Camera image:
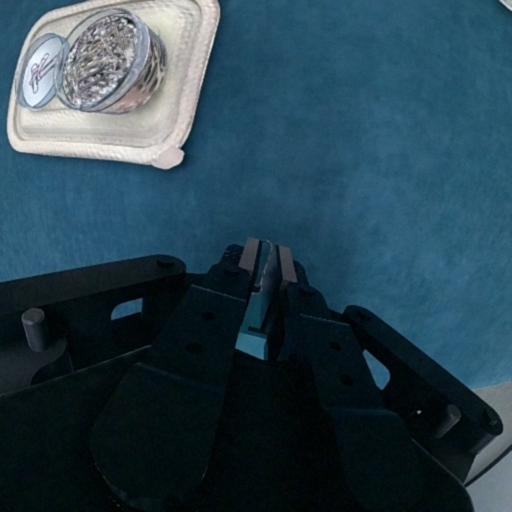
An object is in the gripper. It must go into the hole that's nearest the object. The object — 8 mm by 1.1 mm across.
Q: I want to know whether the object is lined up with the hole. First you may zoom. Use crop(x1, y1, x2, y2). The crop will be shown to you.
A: crop(160, 230, 300, 370)
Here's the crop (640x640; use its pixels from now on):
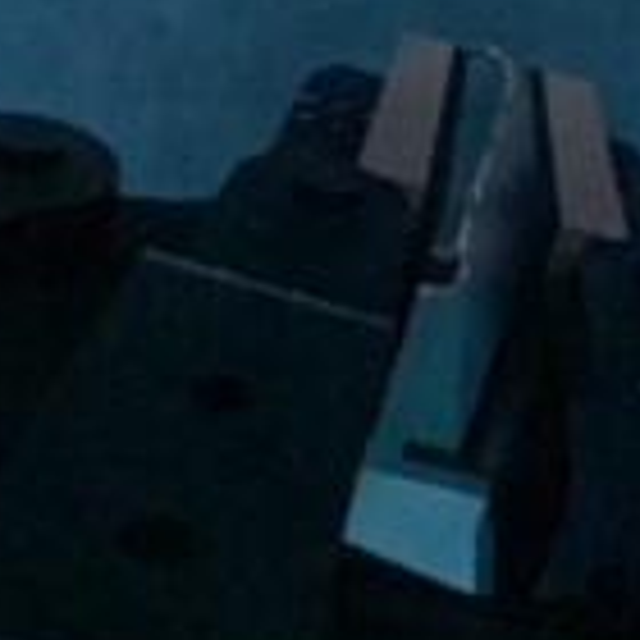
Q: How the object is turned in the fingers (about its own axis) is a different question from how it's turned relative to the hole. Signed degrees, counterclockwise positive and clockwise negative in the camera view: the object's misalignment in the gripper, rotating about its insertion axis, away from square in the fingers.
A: -12°
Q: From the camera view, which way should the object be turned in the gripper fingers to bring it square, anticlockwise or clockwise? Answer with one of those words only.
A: anticlockwise
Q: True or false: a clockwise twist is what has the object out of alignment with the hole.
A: True
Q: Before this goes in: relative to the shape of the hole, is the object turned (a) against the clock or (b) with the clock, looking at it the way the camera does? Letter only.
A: b
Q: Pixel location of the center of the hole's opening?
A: (447, 459)
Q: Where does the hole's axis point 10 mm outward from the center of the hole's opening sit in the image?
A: (471, 392)
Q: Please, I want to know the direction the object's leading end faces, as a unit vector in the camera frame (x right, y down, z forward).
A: [-0.26, 0.92, 0.30]
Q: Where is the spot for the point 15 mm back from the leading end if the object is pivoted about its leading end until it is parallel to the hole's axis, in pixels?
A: (460, 172)
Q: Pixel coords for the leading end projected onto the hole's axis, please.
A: (497, 316)
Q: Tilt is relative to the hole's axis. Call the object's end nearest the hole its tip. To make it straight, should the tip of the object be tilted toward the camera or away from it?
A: The tip should be tilted 4° away from the camera.
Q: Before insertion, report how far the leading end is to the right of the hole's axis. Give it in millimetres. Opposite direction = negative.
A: -8
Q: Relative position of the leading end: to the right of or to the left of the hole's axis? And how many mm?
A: 8 mm left
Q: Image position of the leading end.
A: (423, 295)
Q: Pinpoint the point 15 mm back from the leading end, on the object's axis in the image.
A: (460, 168)
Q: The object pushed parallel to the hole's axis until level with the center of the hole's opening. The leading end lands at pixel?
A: (379, 441)
